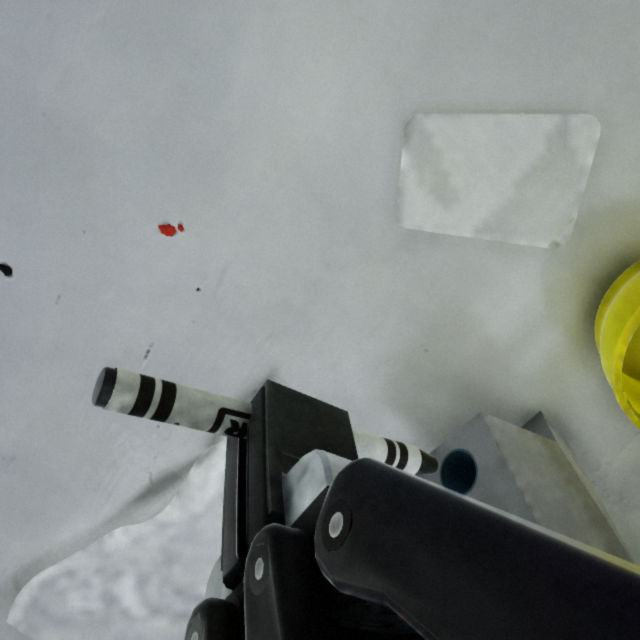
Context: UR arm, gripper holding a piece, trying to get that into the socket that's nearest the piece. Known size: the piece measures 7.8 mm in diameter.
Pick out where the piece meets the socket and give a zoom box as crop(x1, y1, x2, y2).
crop(340, 410, 530, 600)
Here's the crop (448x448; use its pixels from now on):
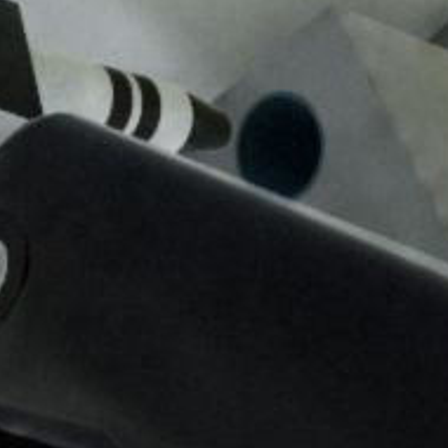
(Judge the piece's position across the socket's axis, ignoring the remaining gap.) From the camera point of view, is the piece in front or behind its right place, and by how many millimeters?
In front, 3.4 mm
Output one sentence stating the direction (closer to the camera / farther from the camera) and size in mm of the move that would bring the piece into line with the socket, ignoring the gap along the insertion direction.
Move it 3.4 mm farther from the camera.
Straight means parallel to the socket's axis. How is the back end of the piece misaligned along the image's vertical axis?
Tilted down
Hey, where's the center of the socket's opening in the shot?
(278, 147)
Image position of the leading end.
(220, 131)
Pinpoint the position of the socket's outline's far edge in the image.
(240, 136)
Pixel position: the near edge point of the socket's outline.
(319, 159)
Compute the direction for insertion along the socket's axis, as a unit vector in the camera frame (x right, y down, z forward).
[0.79, 0.34, 0.50]
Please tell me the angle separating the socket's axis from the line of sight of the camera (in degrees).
41 degrees
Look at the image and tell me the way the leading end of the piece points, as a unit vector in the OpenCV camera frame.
[0.80, 0.31, 0.51]
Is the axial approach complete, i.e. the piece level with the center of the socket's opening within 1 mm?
No
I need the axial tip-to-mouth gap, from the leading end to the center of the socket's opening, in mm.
14.0 mm
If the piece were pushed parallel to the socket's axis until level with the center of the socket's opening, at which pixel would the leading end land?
(299, 154)
